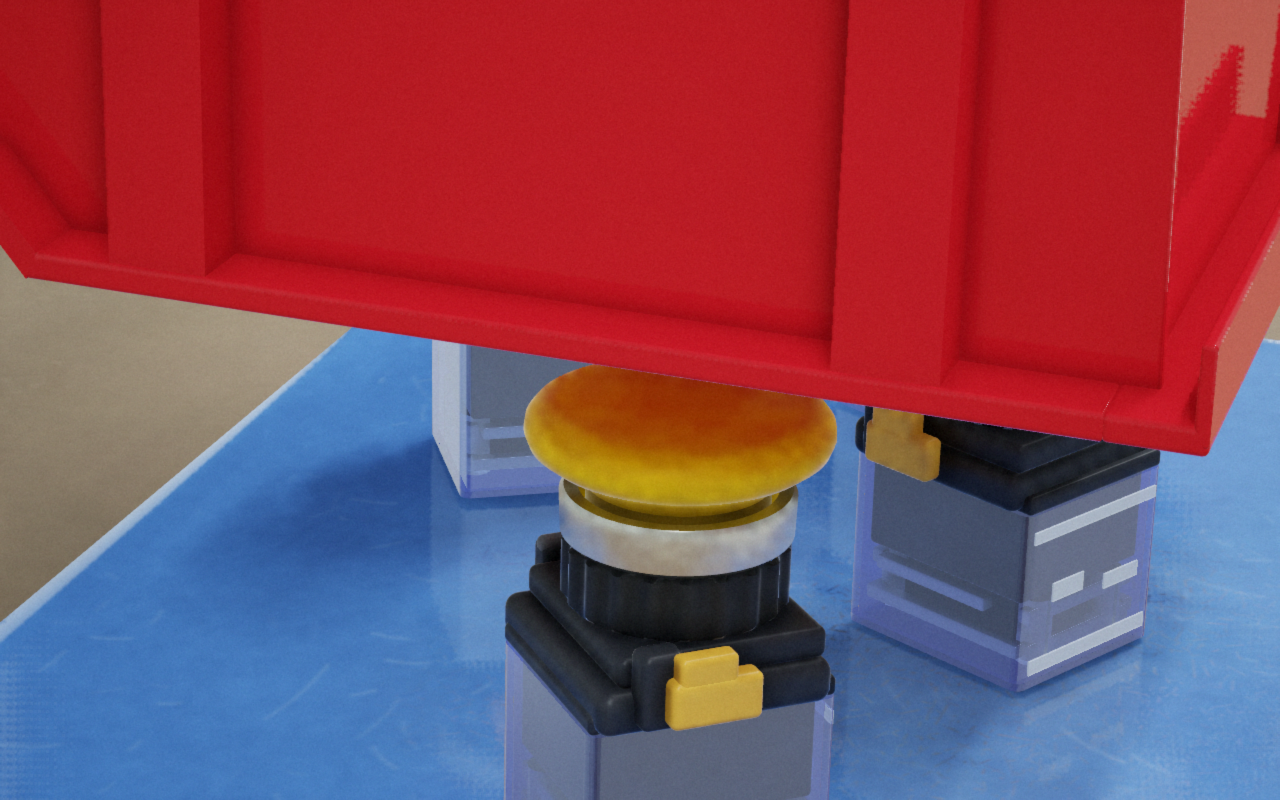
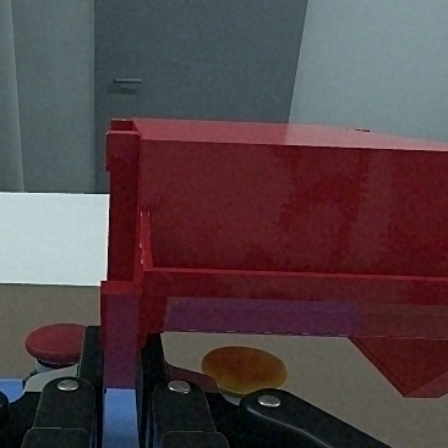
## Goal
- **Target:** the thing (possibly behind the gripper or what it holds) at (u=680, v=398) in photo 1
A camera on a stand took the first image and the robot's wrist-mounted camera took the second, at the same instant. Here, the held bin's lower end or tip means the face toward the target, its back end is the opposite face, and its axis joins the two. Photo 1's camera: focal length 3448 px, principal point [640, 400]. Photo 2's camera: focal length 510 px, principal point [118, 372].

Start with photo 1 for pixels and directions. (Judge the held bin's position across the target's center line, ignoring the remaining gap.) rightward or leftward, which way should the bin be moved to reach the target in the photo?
leftward

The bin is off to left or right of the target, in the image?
Right

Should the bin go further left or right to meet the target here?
left

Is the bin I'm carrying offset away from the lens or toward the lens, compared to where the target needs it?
It's offset away from the lens.
